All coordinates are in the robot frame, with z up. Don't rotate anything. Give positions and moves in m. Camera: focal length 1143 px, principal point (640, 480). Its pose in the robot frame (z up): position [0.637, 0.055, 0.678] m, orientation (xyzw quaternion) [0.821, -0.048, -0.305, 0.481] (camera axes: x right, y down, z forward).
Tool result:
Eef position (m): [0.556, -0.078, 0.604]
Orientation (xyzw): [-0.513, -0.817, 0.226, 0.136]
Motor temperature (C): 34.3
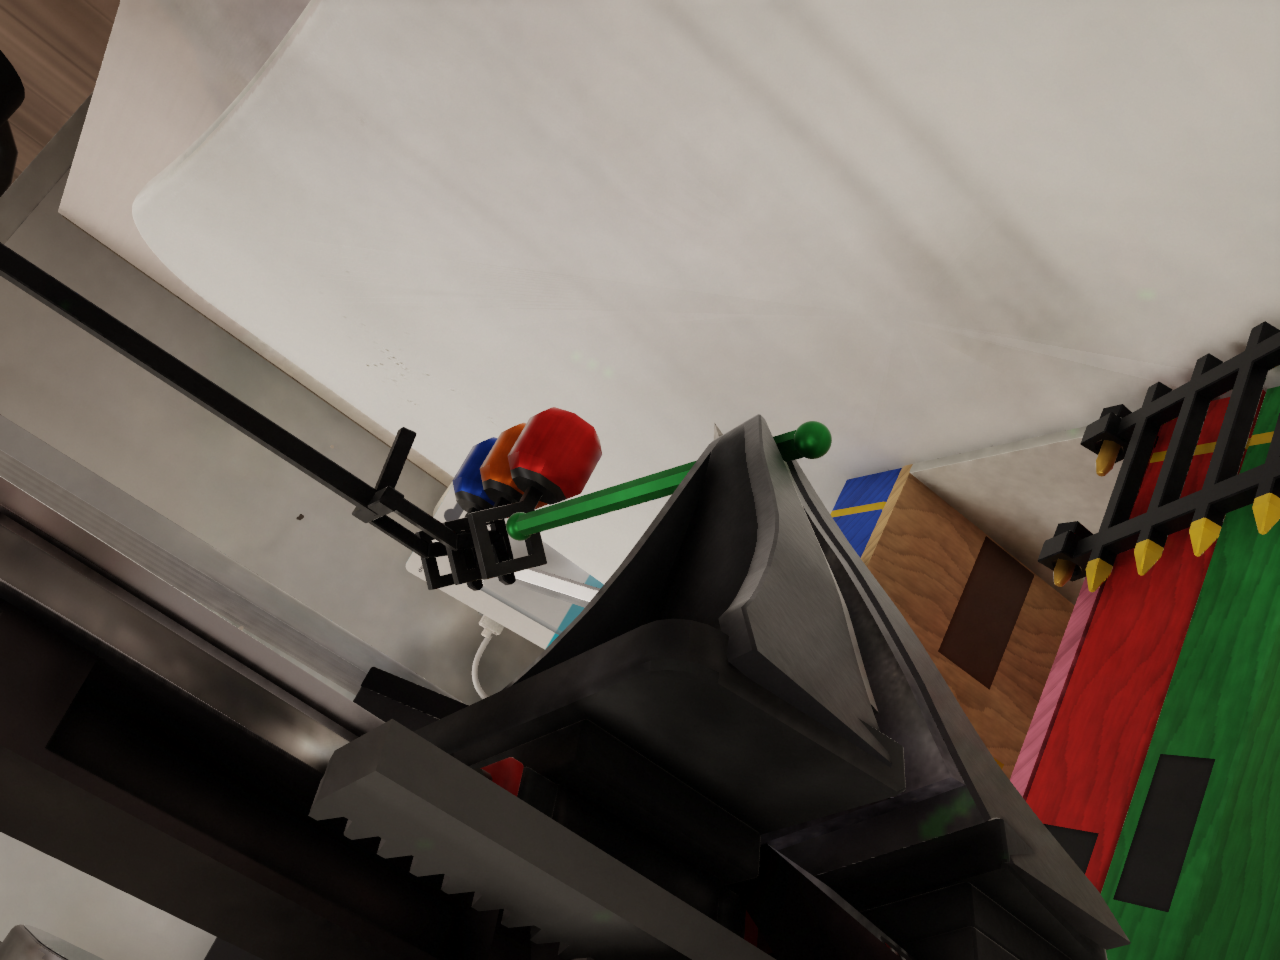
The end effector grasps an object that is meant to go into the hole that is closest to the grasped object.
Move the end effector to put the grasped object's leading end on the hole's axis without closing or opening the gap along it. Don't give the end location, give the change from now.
[0.003, -0.004, -0.003]
